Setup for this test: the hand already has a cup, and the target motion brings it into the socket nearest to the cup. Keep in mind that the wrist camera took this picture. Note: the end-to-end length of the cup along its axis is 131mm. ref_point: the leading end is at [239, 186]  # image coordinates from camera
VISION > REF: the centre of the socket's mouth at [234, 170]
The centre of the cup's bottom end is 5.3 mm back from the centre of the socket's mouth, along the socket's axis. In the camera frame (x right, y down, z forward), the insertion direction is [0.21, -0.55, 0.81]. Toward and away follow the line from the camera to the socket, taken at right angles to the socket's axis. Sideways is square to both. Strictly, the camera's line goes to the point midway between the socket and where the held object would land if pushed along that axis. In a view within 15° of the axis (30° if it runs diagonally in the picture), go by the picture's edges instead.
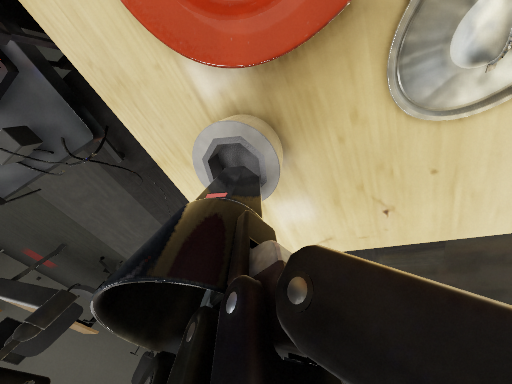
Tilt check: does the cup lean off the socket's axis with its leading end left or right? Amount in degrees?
5° left
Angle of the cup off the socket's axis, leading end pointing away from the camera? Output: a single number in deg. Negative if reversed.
+8
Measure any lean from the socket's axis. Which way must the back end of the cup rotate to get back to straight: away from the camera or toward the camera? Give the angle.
Away from the camera, 8°
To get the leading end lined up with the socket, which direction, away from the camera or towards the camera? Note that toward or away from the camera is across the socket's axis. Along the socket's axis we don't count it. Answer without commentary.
towards
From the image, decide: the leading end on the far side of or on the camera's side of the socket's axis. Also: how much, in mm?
12 mm to the far side
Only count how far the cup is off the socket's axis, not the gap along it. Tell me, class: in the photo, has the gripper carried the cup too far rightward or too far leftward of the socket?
It has carried it too far rightward.
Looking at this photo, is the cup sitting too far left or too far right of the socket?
It's sitting too far right.
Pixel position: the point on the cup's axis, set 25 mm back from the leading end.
[235, 198]
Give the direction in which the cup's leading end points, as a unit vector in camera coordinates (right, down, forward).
[0.06, -0.49, 0.87]
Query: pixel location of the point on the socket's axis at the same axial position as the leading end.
[232, 172]
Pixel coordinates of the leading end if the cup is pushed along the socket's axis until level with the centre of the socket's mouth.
[240, 184]
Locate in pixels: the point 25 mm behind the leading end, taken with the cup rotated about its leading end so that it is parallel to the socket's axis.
[231, 199]
